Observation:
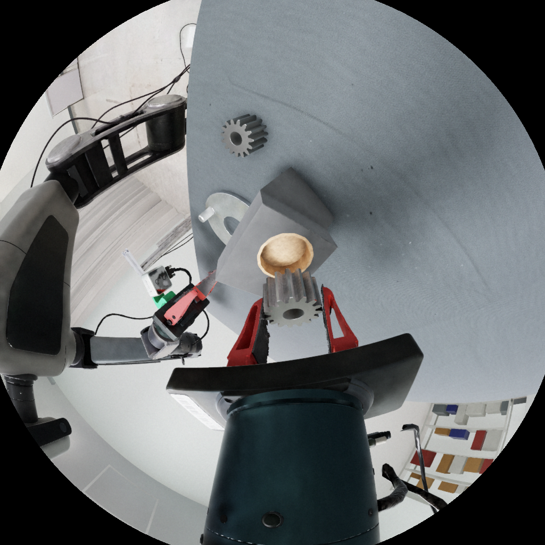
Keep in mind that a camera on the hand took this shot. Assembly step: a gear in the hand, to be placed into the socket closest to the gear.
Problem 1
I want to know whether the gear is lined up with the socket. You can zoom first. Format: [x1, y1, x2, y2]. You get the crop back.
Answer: [200, 210, 350, 360]
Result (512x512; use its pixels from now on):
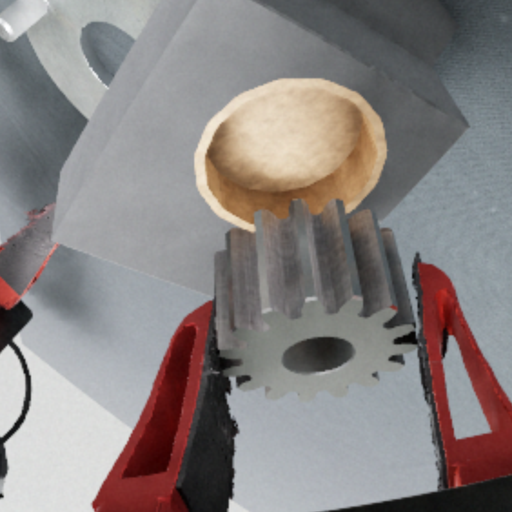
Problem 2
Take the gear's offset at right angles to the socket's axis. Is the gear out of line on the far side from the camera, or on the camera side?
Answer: On the far side from the camera, 7 mm.
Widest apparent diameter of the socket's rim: 175 px
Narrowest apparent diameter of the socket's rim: 137 px
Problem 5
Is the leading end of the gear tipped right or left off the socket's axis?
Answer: Right
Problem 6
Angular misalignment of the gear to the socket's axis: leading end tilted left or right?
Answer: Right
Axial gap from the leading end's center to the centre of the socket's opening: 27 mm
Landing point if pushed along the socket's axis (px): (287, 187)
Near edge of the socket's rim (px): (273, 90)
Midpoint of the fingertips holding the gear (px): (313, 300)
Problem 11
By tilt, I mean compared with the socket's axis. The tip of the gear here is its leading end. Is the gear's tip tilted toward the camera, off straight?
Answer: Yes.
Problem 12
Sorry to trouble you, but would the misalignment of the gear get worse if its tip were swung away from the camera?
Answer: No
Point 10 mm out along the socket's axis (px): (299, 188)
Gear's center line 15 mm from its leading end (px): (312, 314)
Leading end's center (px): (305, 260)
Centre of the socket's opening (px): (292, 162)
